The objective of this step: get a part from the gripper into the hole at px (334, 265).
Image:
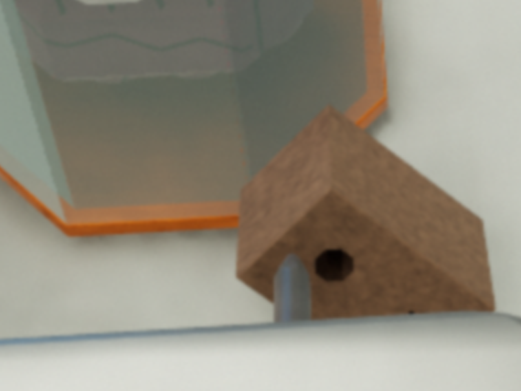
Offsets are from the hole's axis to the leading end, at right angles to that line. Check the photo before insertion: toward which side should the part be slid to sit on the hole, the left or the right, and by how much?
The right, 7.4 mm
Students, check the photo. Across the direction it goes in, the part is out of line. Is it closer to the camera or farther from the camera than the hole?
Closer
